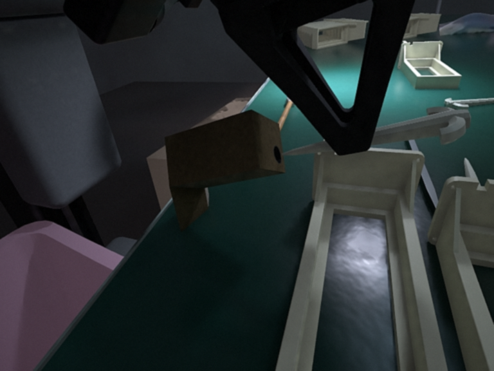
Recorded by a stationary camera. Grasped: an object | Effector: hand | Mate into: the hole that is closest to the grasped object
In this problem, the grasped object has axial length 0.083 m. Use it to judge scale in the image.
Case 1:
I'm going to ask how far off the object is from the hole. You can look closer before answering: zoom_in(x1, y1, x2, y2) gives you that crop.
zoom_in(260, 100, 360, 200)
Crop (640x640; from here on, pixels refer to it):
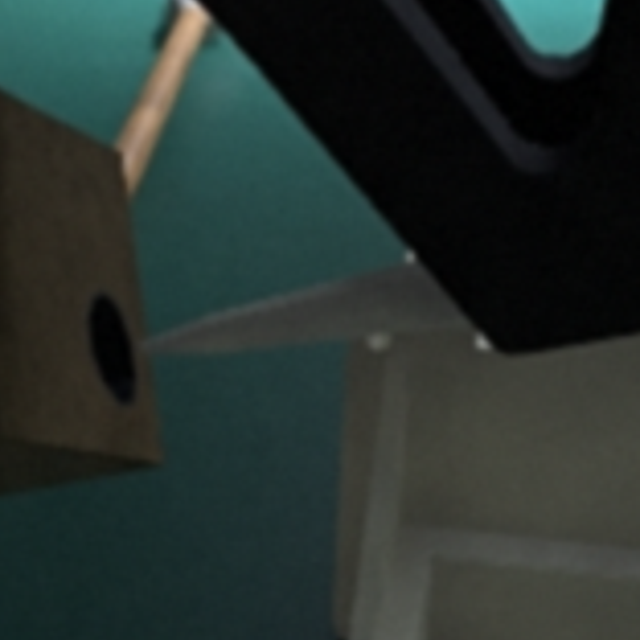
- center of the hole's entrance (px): (113, 350)
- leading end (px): (141, 348)
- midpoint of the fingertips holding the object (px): (599, 289)
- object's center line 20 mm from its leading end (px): (374, 302)
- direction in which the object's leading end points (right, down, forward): [-0.88, 0.13, 0.46]
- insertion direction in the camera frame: [-0.86, 0.15, 0.49]
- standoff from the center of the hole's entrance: 1.9 mm
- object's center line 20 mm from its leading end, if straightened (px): (371, 297)
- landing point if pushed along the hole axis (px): (121, 352)
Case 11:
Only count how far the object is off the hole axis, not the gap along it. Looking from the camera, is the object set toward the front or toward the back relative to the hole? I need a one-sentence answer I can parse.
It is set toward the back.
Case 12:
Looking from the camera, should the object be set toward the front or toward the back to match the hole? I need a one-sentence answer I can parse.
It should be set toward the front.
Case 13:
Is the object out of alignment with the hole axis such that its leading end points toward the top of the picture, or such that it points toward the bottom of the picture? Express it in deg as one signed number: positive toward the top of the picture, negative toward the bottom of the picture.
1
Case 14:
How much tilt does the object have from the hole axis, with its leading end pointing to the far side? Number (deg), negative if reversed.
-2
